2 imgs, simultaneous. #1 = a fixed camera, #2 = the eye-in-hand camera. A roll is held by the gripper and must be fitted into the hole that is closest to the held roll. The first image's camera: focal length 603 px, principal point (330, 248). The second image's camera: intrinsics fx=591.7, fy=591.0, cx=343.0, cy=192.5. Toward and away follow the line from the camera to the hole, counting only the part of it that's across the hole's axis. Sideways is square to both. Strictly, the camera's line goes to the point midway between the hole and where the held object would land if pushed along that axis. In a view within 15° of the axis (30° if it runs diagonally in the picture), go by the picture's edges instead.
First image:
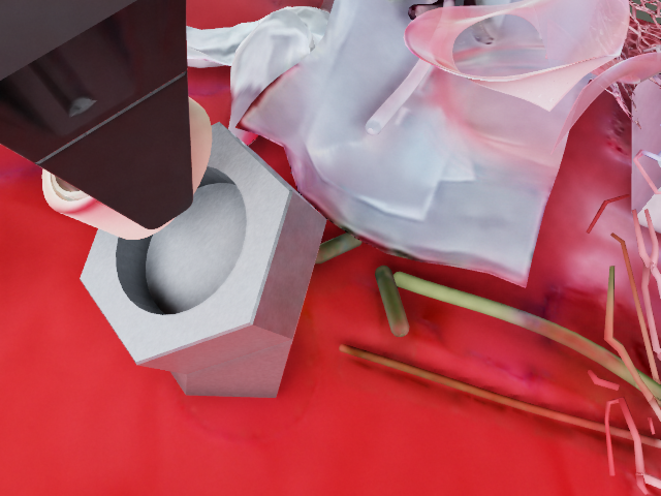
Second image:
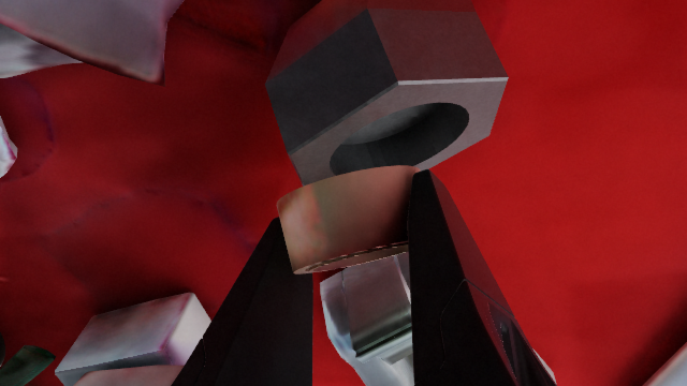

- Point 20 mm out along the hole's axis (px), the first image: (119, 207)
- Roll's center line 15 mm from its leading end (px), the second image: (364, 245)
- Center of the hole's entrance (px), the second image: (399, 144)
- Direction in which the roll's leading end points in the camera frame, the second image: [-0.25, -0.94, 0.21]
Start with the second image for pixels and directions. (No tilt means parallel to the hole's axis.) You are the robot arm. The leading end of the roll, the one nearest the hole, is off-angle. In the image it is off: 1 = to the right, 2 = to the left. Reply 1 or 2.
1
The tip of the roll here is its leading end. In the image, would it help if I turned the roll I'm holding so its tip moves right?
No
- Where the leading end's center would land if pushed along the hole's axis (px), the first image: (174, 179)
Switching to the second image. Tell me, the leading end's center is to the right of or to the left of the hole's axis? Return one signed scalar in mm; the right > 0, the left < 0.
-16
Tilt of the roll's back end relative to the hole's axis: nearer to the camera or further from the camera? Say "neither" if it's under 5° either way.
Further
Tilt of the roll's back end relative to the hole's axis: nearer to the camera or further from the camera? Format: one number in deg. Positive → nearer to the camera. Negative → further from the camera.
-7
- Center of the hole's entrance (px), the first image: (178, 237)
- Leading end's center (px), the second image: (348, 186)
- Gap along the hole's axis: 7 mm
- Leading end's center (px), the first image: (157, 168)
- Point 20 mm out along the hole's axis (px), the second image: (428, 216)
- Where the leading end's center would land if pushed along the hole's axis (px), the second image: (339, 163)
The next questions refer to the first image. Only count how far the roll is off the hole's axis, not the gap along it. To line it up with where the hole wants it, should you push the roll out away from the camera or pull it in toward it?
Pull in
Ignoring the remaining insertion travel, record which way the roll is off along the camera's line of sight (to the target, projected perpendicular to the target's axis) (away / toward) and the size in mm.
Away, 11 mm
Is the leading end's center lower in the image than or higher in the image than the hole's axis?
Higher
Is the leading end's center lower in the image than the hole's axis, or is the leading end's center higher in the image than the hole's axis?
Higher
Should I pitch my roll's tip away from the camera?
Yes.
